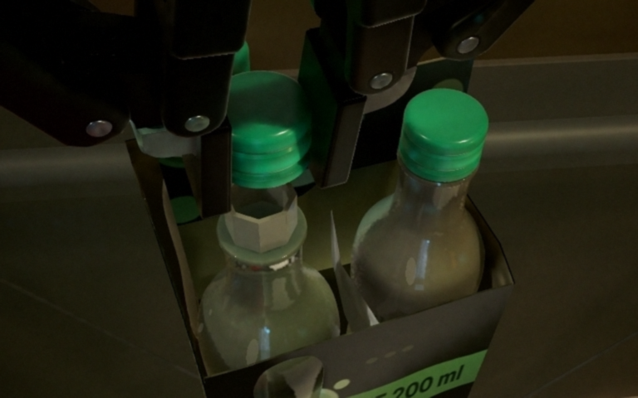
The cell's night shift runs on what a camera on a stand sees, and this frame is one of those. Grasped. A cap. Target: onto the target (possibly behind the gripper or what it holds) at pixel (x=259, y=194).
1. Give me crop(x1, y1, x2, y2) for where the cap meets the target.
crop(130, 80, 400, 350)
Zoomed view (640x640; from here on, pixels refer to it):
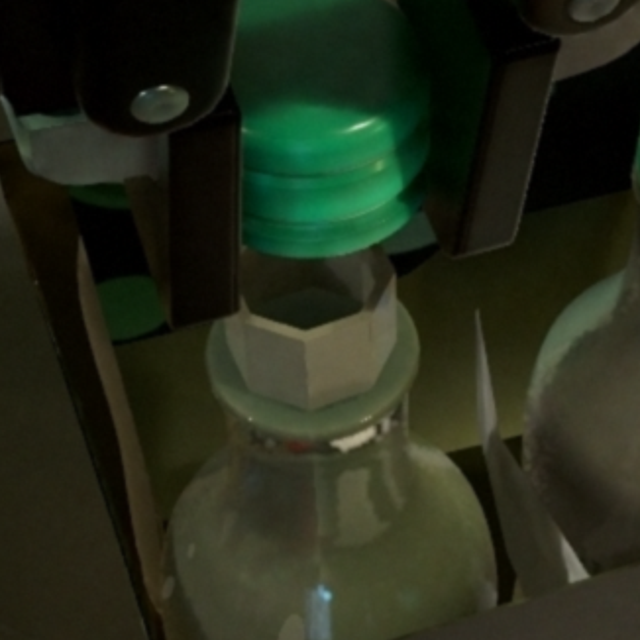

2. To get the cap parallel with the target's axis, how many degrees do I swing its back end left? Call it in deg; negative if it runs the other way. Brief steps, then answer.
Lower end at [311, 171]
10 mm back along its center line: [307, 101]
If it were straight, that would be at [308, 103]
The difference has a component of 1.0 px left
At about 9.9 px/mm, that's 1.0 / 9.9 = 0.1 mm
Its back end leans asin(0.1 / 10) = 1° that way, so its lower end points right
Answer: -1

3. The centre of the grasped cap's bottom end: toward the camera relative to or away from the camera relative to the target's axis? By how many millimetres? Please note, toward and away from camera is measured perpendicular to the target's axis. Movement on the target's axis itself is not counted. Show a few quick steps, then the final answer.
Lower end at [311, 171], target at [306, 271]
Gap along the axis ≈ 20.8 mm
Pushed straight on, it lands at [318, 297]
Its miss has a component of 27.2 px toward the camera
Scale that way ≈ 6.64 px/mm
Offset = 27.2 / 6.64 = 4.1 mm
Answer: toward, 4.1 mm

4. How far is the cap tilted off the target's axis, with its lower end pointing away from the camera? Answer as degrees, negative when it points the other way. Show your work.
If it were straight, the cap would be seen about 44° from end-on
It's seen about 45° from end-on
Its back end leans 45 - 44 = 1° away from the camera, so its lower end points toward the camera
Answer: -1

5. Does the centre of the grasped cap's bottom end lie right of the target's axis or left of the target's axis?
right

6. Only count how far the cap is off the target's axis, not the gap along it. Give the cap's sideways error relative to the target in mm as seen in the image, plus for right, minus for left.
+1.2 mm

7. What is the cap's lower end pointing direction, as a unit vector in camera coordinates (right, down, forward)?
[-0.01, 0.67, 0.75]

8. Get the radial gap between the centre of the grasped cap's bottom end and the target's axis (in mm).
4.3 mm
